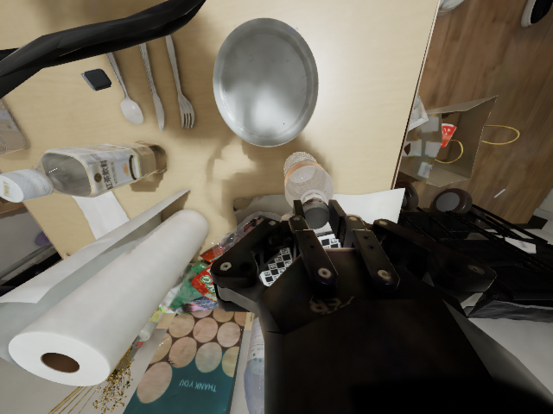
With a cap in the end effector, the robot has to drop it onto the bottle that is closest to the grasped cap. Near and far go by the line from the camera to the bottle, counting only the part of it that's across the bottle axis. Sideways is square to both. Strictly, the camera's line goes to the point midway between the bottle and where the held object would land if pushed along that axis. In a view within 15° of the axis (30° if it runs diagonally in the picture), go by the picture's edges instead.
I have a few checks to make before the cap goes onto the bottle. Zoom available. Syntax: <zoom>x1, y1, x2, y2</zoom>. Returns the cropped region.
<zoom>250, 180, 350, 280</zoom>
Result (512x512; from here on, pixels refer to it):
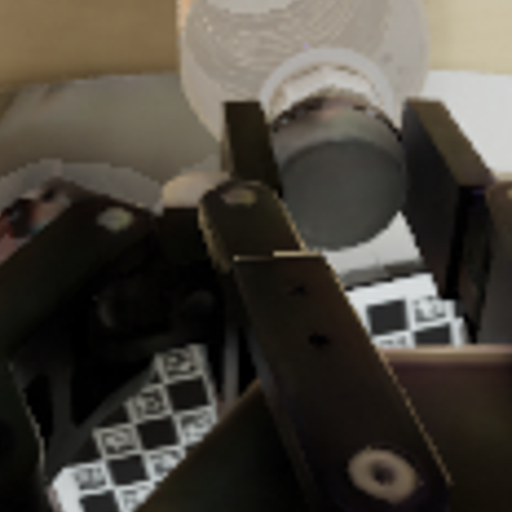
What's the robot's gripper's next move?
Tilt the cap's tail end 4 degrees toward the camera, pivoting on its leading end. Shift the cap 3 mm right and 3 mm away from the camera. Then slide it straight on.
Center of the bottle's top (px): [331, 131]
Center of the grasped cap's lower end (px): [327, 163]
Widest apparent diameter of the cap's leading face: 154 px
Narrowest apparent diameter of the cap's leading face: 130 px
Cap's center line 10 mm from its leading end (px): [336, 191]
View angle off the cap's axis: 33 degrees
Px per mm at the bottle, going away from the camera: 4.2
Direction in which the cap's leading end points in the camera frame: [0.03, -0.49, 0.87]
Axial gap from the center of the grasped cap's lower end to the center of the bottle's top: 19 mm
